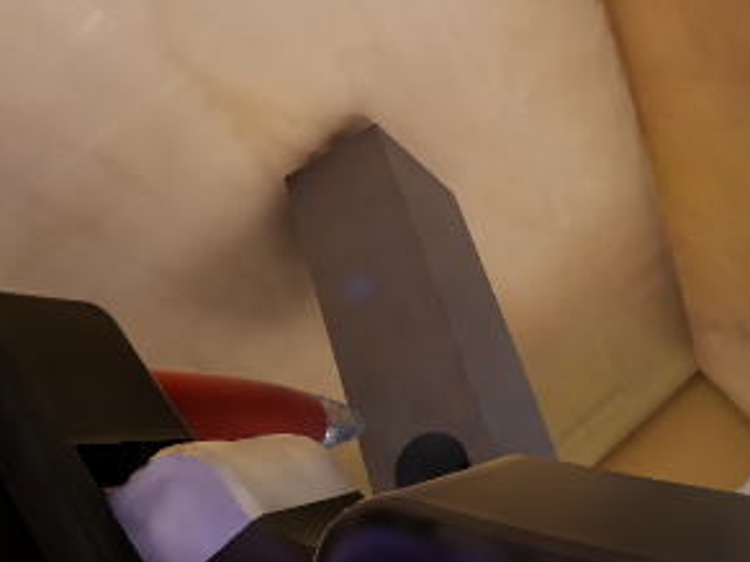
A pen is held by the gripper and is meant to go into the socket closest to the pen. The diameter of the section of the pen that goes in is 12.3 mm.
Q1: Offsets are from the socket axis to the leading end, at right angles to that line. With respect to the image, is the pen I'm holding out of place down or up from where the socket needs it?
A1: up
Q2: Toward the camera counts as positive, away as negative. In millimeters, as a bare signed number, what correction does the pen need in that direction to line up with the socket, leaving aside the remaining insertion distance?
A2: 2.2
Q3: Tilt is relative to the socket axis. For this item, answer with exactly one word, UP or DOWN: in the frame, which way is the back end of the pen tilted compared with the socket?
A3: DOWN
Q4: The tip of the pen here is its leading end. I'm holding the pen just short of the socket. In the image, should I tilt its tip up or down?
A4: Down
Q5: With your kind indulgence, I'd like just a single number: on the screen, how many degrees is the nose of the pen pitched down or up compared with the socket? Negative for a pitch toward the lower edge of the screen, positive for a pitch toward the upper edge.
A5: +10°
